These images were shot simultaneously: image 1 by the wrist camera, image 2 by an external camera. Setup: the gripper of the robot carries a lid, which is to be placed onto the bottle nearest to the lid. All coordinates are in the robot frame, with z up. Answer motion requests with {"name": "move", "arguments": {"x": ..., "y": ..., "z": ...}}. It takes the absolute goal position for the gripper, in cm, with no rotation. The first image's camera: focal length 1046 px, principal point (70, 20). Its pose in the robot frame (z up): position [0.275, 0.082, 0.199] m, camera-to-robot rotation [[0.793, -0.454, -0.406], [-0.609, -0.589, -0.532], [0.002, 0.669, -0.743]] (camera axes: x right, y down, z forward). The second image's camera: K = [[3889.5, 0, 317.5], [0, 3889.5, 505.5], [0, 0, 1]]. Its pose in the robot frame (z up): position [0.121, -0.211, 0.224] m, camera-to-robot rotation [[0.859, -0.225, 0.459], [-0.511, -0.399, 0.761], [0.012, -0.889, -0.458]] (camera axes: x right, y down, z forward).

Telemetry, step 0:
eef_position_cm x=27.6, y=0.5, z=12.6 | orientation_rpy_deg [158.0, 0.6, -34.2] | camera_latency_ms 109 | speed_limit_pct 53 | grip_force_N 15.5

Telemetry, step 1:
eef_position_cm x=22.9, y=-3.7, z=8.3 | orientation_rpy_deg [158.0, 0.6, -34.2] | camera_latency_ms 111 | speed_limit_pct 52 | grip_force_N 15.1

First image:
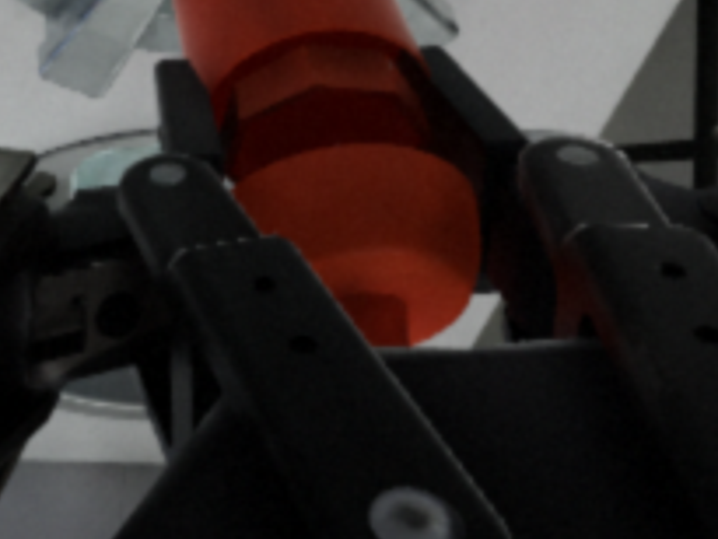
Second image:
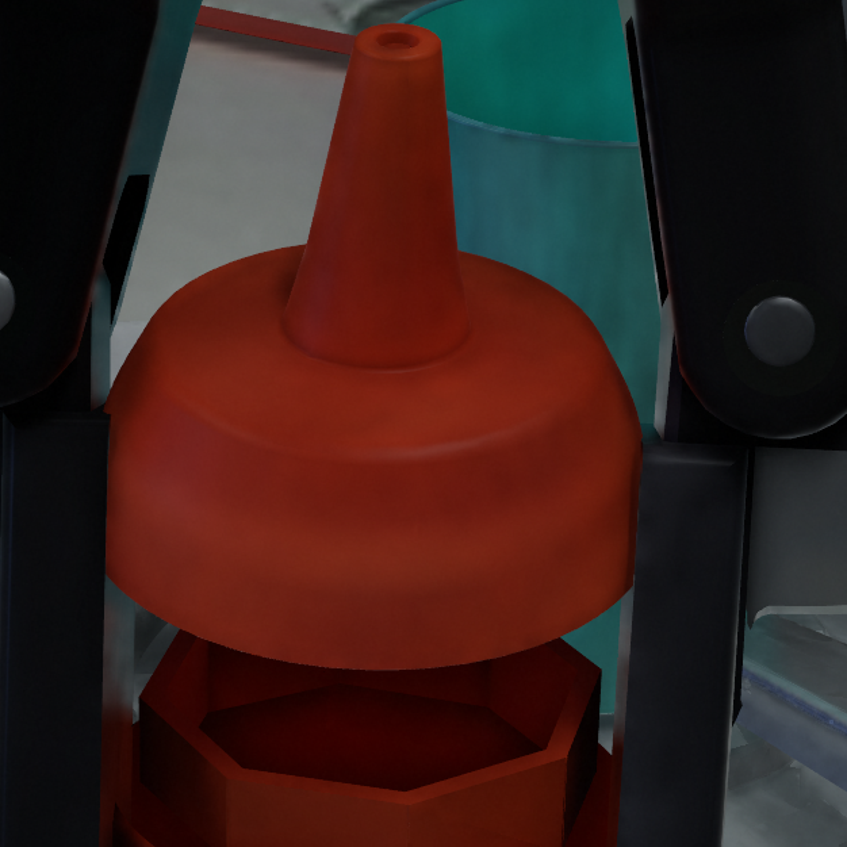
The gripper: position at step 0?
x=27.6, y=0.5, z=12.6
